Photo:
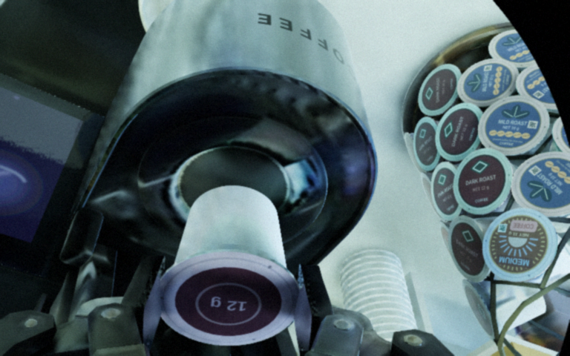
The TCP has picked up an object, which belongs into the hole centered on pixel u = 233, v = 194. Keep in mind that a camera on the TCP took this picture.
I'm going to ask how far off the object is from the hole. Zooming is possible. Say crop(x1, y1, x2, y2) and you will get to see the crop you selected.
crop(90, 36, 410, 356)
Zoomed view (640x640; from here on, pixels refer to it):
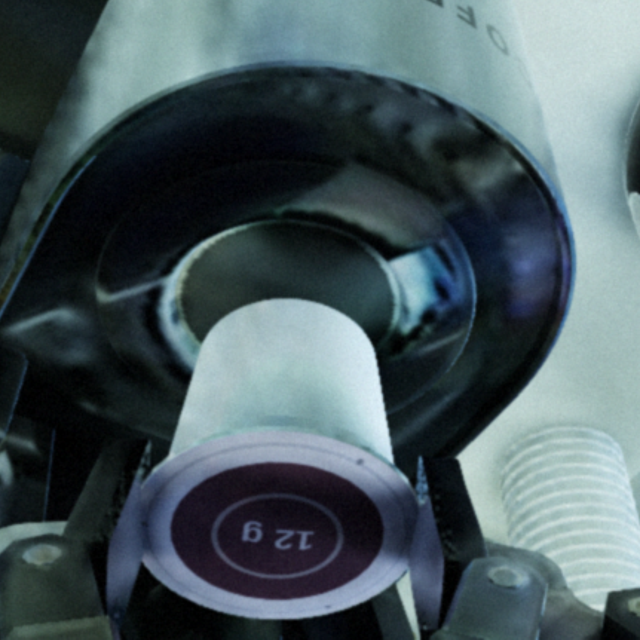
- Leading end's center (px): (288, 365)
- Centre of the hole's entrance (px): (287, 316)
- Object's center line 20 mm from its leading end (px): (284, 434)
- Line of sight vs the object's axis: 42 degrees
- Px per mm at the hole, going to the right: 4.5
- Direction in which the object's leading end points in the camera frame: [-0.04, -0.61, 0.79]
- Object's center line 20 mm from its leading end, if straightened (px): (284, 440)
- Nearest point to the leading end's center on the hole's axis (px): (283, 379)
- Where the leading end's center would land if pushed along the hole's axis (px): (291, 301)
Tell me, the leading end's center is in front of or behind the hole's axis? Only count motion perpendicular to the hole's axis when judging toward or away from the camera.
In front
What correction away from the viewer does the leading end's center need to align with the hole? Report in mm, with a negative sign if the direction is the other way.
4.4
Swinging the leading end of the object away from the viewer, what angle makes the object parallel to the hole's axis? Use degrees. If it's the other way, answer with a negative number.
-4
